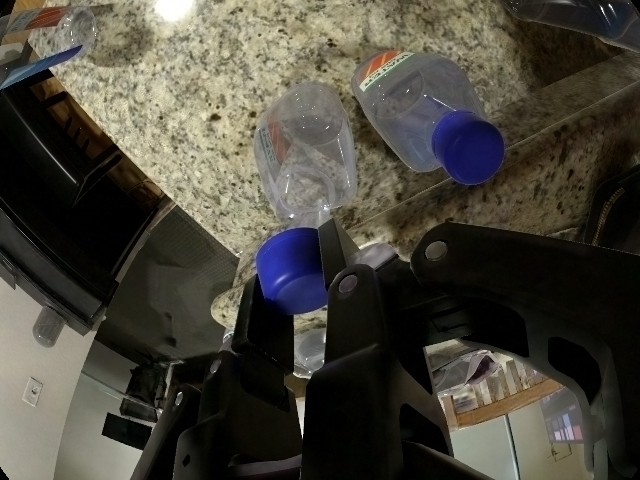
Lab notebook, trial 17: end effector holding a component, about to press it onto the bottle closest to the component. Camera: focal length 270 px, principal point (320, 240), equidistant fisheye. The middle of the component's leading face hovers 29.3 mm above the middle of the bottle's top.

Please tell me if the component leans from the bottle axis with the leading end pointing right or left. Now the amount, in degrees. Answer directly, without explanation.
19° left

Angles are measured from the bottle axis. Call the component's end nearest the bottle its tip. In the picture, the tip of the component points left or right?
left
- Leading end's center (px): (294, 256)
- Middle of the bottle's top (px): (302, 211)
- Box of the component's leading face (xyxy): [255, 226, 331, 281]
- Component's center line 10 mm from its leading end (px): (302, 276)
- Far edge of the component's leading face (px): (292, 280)
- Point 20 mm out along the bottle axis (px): (299, 240)
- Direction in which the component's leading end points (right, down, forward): [-0.32, -0.69, 0.65]
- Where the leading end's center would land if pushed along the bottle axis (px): (299, 211)
